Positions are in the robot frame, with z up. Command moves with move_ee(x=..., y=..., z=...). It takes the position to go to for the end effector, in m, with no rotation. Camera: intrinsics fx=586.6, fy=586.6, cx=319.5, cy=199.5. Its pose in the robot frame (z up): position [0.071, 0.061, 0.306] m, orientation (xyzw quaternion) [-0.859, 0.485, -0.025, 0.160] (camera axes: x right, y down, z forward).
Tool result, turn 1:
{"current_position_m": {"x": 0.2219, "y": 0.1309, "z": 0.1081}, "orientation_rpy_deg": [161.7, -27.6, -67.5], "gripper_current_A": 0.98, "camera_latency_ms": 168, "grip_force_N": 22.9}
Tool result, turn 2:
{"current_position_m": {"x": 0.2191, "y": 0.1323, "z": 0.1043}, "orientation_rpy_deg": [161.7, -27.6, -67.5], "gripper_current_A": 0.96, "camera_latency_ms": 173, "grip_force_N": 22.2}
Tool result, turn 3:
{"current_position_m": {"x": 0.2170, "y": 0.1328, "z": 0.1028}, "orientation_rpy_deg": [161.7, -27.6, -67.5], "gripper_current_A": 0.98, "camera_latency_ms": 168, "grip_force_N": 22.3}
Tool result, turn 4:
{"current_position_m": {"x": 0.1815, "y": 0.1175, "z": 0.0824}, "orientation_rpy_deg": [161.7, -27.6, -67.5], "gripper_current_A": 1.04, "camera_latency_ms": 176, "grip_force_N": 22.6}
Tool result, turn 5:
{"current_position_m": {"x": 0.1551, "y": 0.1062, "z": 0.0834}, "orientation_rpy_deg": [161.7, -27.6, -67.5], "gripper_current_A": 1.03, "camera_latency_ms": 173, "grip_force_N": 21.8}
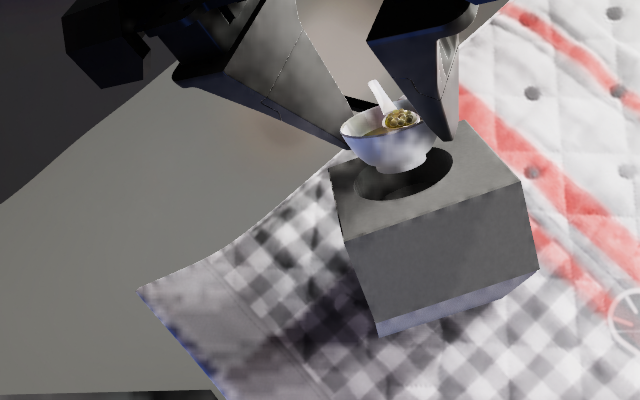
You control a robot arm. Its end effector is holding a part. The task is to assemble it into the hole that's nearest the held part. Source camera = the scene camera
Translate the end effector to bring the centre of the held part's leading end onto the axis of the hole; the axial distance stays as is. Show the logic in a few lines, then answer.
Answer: Now at {"x": 0.1551, "y": 0.1062, "z": 0.0834}
Move by {"x": -0.0019, "y": -0.0005, "z": 0.0015}
x: 0.1551 - 0.0019 = 0.1532
y: 0.1062 - 0.0005 = 0.1057
z: 0.0834 + 0.0015 = 0.0849
Answer: move_ee(x=0.1532, y=0.1057, z=0.0849)

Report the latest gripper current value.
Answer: 1.03 A
